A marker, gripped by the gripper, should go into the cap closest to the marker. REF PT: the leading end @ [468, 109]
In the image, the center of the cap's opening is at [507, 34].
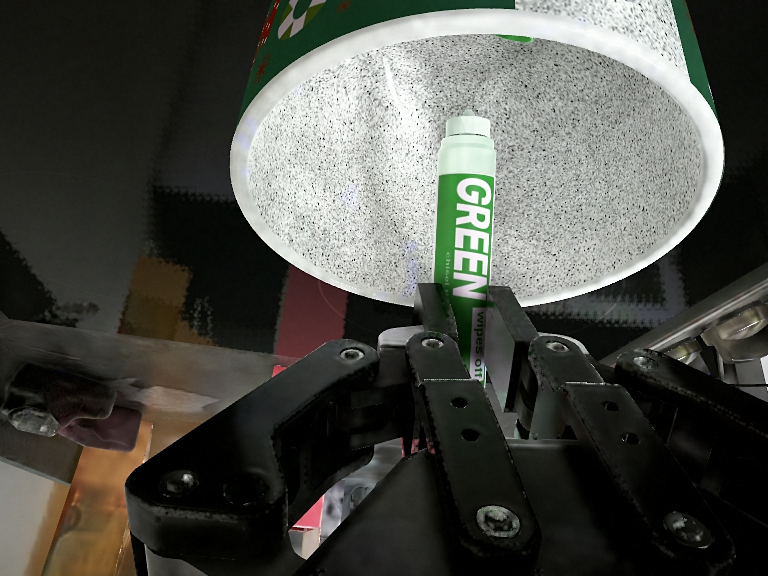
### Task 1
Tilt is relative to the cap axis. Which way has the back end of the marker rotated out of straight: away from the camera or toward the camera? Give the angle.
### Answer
Toward the camera, 13°
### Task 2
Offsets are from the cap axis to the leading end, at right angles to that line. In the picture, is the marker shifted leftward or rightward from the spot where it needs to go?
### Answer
It's shifted leftward.
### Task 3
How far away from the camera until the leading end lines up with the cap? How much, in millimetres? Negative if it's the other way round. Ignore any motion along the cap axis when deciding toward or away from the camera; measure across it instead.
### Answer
-1
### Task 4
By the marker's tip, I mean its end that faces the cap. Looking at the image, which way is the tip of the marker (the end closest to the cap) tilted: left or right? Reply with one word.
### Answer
left
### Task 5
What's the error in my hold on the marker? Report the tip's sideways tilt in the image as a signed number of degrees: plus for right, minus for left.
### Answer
-14°
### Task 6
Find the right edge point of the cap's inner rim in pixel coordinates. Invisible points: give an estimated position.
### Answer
[531, 40]
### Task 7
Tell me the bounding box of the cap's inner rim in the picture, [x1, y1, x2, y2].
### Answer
[483, 25, 531, 41]
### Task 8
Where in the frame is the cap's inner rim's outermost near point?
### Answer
[509, 29]
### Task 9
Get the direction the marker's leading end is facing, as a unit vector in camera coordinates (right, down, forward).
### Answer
[0.04, -1.00, -0.03]
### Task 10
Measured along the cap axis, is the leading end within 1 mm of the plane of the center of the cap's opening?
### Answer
No
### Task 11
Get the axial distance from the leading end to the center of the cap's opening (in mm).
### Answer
23
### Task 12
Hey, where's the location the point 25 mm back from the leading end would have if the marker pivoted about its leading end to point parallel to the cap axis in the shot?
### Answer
[444, 189]
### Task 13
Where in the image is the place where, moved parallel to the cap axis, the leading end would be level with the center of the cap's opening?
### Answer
[492, 30]
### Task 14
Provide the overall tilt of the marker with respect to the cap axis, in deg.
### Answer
19
